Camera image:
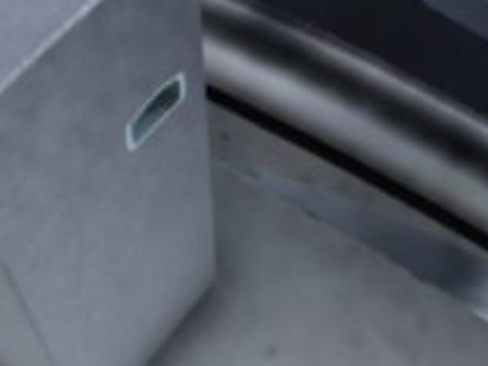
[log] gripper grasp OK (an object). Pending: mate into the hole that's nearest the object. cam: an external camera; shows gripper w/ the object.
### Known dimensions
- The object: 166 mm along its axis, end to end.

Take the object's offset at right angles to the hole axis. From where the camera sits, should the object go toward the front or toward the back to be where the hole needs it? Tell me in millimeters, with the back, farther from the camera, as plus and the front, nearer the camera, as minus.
+7.4 mm
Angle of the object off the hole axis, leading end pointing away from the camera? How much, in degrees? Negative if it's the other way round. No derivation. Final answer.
5
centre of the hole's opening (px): (156, 109)
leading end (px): (215, 159)
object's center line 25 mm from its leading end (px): (437, 259)
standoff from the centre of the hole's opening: 12.4 mm
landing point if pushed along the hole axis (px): (121, 108)
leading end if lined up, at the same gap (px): (245, 157)
